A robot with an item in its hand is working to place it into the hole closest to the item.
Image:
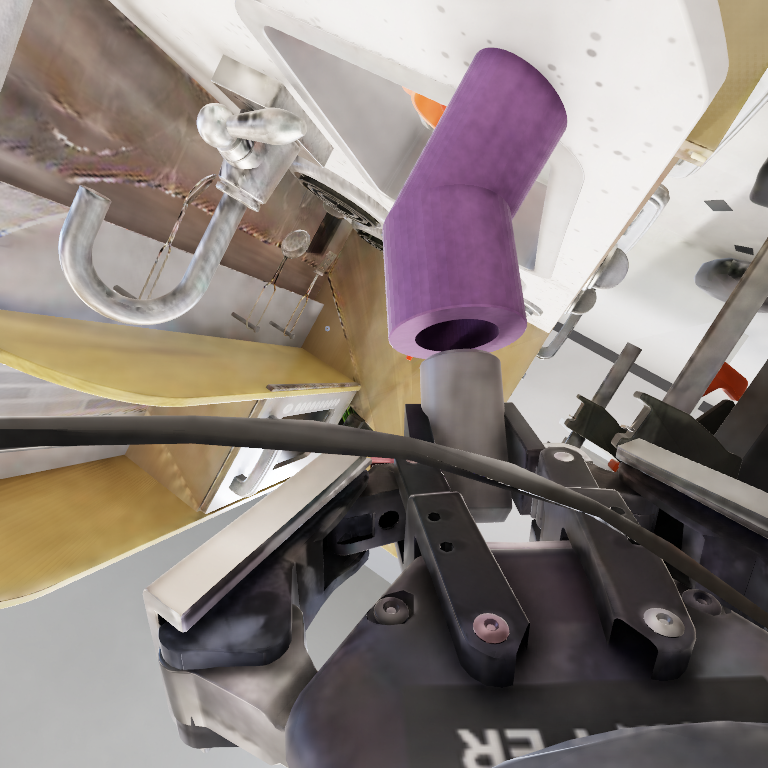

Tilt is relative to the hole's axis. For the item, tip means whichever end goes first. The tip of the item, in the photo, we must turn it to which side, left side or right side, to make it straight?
left
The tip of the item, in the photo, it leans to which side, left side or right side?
right
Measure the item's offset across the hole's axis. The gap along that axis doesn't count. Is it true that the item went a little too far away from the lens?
Yes
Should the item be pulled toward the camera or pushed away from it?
pulled
